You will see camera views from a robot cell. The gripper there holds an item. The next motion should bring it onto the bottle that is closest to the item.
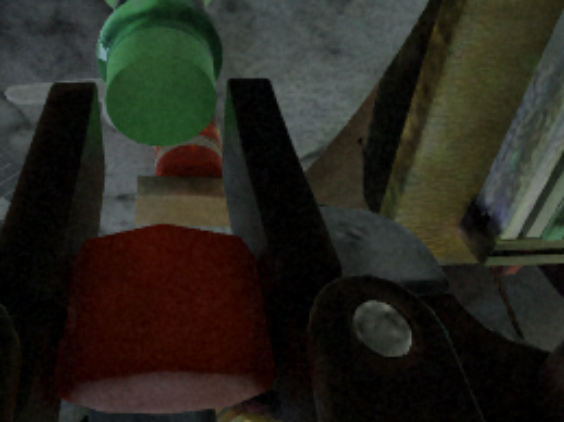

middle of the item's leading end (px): (164, 268)
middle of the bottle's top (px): (161, 104)
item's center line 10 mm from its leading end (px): (166, 358)
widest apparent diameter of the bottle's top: 113 px
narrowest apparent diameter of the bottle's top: 92 px
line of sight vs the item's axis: 69°
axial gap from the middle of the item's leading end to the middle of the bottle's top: 37.8 mm
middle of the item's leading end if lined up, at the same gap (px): (166, 276)
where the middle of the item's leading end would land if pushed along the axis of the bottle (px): (160, 97)

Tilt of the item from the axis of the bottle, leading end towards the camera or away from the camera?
towards

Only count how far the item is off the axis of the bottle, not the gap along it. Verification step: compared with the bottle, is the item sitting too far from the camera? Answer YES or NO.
NO
